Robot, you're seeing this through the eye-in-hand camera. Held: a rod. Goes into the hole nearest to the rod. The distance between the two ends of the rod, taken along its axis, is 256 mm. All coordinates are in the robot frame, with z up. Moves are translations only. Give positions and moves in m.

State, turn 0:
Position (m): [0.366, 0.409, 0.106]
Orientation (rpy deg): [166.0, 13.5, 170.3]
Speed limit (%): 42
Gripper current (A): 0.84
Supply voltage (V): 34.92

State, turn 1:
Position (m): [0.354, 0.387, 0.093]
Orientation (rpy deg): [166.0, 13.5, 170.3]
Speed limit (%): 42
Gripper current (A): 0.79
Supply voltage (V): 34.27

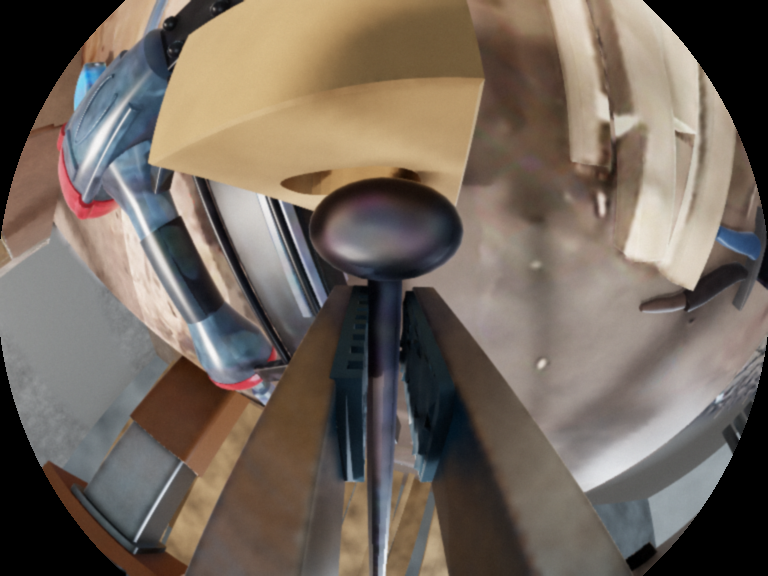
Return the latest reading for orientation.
[166.0, 13.5, 170.3]
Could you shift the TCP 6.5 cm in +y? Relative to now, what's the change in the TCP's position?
[0.000, 0.065, 0.000]
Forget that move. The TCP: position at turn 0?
[0.366, 0.409, 0.106]
